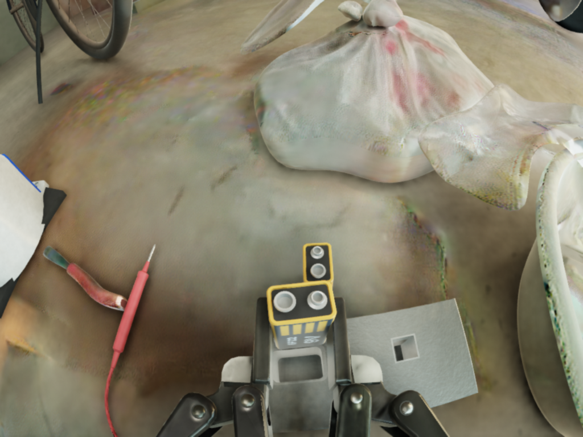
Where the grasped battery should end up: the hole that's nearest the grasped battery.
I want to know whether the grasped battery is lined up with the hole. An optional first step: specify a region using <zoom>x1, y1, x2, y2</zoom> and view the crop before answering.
<zoom>240, 270, 390, 420</zoom>
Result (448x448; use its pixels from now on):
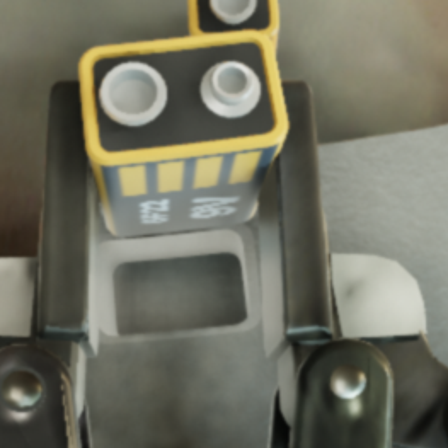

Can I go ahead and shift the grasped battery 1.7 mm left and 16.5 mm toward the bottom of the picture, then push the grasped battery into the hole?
Not yet. Tilt the grasped battery's back end 4° left and 2° toward the bottom of the picture, pivoting on its lower end. Then make that move, and slide it straight in.

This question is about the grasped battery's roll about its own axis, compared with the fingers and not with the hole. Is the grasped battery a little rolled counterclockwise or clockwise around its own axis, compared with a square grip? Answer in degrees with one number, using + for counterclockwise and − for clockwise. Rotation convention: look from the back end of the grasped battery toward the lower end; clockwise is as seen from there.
+7
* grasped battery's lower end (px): [176, 185]
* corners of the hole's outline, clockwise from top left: [91, 241], [240, 227], [252, 322], [98, 337]
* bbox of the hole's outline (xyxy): [91, 227, 252, 337]
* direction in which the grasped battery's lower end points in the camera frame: [0.01, 0.61, 0.79]
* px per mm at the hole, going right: 5.7
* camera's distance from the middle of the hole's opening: 16.3 cm

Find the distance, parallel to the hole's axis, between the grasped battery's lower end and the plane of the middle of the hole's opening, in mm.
Unclear from nearly end-on: probably 0 to 11 mm. A side view would settle it.
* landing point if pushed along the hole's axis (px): [179, 194]
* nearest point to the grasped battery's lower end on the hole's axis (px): [167, 278]
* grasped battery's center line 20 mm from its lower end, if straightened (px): [169, 157]
